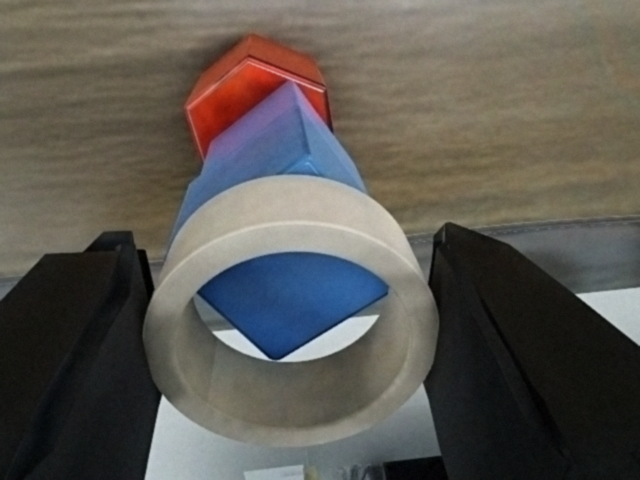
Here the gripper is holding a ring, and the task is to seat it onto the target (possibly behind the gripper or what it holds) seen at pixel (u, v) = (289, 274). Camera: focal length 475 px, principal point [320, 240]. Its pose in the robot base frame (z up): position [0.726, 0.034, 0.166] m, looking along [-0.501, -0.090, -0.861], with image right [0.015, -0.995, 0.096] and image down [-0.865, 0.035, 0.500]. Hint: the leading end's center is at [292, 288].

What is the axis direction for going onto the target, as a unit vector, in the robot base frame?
[0.00, 0.00, -1.00]
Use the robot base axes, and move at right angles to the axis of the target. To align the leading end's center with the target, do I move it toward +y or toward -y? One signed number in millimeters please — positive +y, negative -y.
0
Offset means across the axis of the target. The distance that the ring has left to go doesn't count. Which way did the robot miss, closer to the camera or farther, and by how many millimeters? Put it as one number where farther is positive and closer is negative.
+2 mm
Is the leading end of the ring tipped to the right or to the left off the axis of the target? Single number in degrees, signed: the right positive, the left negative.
1
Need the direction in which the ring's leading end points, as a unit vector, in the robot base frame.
[0.00, -0.02, -1.00]
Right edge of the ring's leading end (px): [413, 279]
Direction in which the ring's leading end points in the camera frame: [-0.08, -0.50, 0.86]
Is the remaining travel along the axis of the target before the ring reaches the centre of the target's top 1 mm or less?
Yes
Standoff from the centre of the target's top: 1 mm
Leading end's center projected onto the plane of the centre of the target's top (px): [291, 285]
